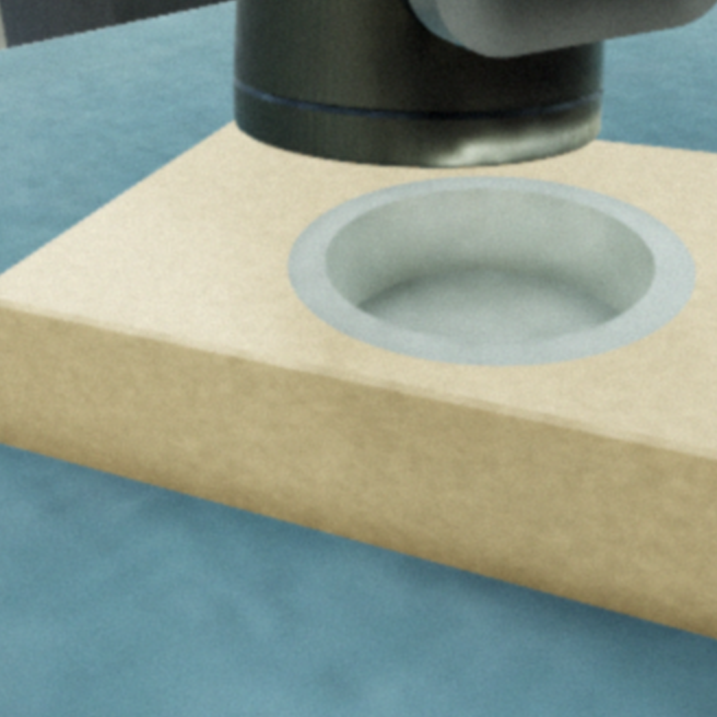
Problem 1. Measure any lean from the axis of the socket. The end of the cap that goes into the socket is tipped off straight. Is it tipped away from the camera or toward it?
toward
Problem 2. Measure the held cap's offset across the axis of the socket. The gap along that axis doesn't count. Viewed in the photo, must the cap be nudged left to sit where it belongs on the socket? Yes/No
No
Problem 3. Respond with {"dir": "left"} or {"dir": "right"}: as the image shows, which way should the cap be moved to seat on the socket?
{"dir": "right"}
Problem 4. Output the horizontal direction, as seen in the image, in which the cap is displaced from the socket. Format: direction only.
left
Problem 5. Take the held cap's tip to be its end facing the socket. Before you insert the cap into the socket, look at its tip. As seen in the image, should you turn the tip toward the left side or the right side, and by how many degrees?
The right side, 2 degrees
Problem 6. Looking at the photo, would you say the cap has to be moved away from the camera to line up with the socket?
Yes
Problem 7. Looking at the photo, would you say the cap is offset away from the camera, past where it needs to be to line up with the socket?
No
